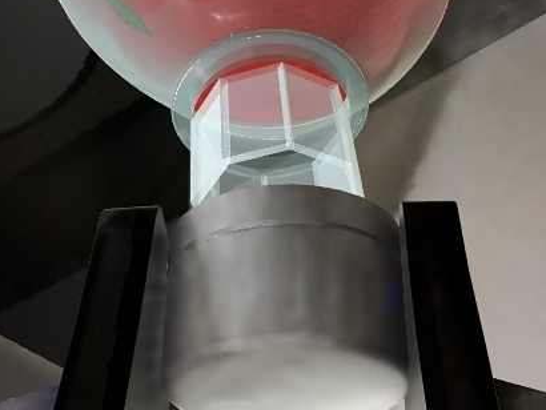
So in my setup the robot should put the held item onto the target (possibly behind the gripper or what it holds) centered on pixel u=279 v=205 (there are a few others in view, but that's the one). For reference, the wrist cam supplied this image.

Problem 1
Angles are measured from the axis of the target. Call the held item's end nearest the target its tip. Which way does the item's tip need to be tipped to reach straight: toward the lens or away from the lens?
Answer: Away from the lens, by 9°.
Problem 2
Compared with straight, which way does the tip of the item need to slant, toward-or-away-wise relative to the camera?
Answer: Away from the camera
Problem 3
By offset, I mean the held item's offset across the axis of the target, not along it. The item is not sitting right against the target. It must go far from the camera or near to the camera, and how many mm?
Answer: Far from the camera, by 3.2 mm.
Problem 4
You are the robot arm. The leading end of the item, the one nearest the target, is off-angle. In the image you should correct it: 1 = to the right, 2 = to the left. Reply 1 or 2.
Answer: 2
